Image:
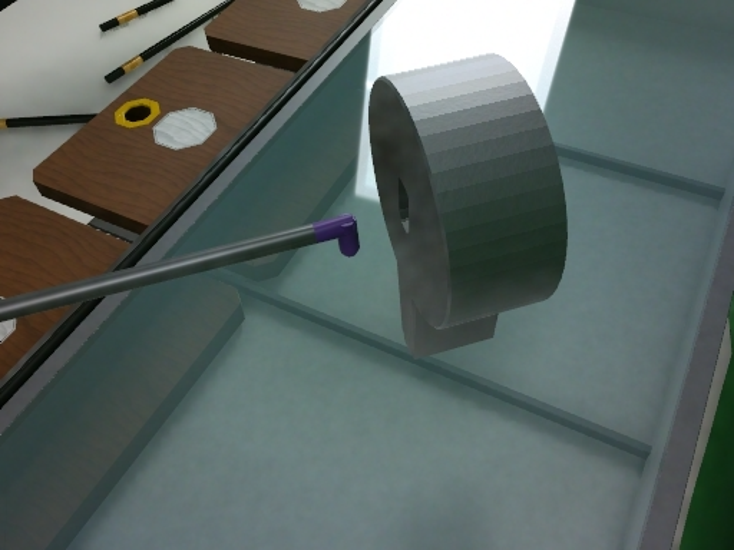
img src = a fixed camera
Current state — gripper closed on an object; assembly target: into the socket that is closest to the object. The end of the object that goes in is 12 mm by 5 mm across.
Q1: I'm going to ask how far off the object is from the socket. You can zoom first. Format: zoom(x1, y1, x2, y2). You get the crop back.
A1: zoom(170, 80, 450, 360)
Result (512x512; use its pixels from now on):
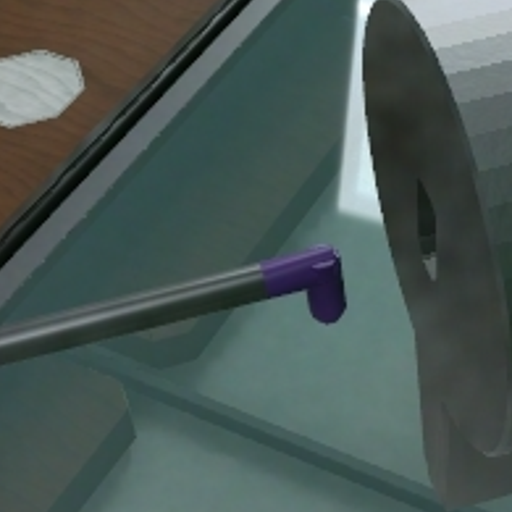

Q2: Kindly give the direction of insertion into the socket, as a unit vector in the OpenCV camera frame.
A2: [0.96, -0.25, 0.13]

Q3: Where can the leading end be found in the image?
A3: [342, 281]

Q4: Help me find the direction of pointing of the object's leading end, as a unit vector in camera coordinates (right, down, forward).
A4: [0.96, -0.25, 0.12]

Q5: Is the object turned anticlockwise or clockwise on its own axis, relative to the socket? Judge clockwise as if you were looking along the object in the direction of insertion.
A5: anticlockwise

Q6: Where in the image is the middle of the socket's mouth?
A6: [426, 232]

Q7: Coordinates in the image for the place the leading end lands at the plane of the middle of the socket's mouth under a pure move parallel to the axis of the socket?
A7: [427, 259]

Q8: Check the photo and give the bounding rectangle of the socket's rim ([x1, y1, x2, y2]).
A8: [417, 178, 436, 280]

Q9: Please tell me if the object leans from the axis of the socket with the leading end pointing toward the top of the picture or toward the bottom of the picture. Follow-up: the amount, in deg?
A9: 0 deg

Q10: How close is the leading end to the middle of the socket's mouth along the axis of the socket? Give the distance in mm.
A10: 12.2 mm

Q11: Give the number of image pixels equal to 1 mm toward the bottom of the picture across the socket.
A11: 7.5

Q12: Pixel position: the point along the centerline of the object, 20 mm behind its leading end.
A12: [198, 317]

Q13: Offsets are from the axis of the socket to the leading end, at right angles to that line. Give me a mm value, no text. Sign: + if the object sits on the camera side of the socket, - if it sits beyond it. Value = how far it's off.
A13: -4.0

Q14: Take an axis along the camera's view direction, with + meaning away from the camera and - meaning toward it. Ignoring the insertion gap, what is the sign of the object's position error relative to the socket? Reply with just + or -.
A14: +
